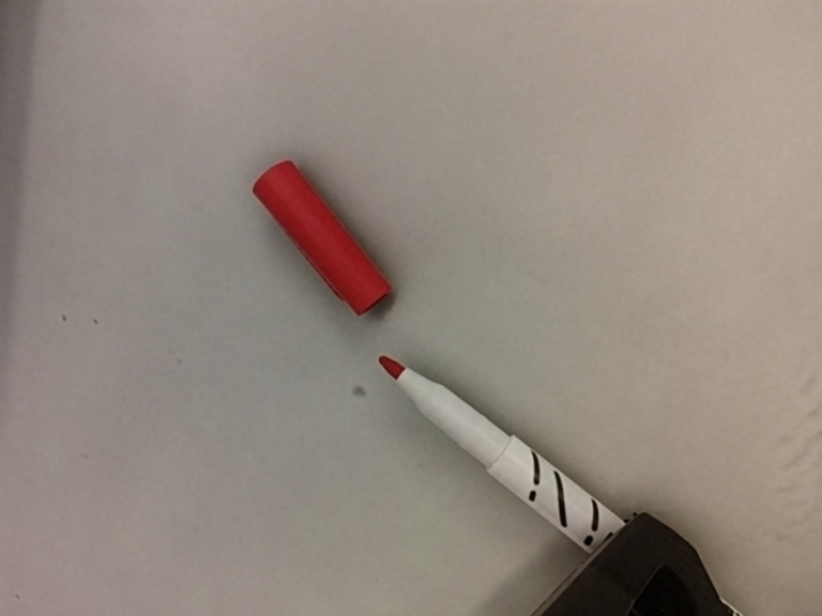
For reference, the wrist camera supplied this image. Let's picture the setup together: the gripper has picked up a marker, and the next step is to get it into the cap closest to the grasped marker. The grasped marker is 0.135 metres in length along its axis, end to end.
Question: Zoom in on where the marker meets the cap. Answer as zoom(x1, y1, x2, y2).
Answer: zoom(290, 230, 530, 470)
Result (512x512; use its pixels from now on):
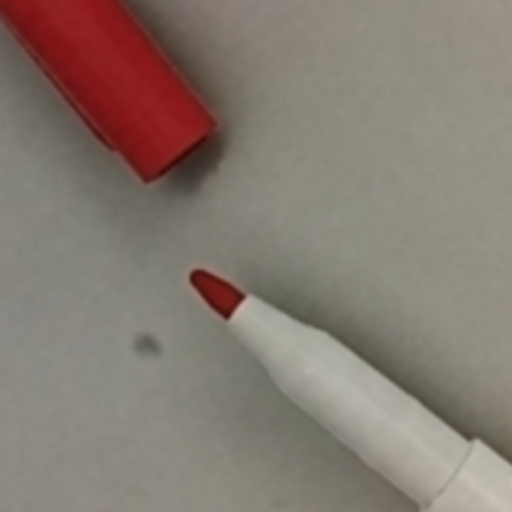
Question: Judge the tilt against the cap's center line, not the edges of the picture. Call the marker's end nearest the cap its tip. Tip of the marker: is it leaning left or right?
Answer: Left.
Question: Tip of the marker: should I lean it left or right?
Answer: Right.
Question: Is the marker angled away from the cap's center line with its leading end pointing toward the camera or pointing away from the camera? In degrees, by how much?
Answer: away, 8.2°
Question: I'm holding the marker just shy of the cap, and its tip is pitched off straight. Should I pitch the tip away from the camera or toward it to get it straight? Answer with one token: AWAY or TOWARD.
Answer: TOWARD
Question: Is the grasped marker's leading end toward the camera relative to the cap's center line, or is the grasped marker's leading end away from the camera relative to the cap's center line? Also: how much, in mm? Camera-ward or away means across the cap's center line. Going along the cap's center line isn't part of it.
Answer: Can't tell exactly from this view: somewhere between 10 mm toward and 9 mm away. A closer look or another angle would help.
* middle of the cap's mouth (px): (183, 155)
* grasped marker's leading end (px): (191, 272)
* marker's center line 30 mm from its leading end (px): (408, 445)
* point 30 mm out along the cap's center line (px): (351, 360)
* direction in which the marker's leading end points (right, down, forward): [-0.78, -0.61, 0.14]
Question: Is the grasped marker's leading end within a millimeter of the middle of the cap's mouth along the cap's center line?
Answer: no
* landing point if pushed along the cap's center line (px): (129, 197)
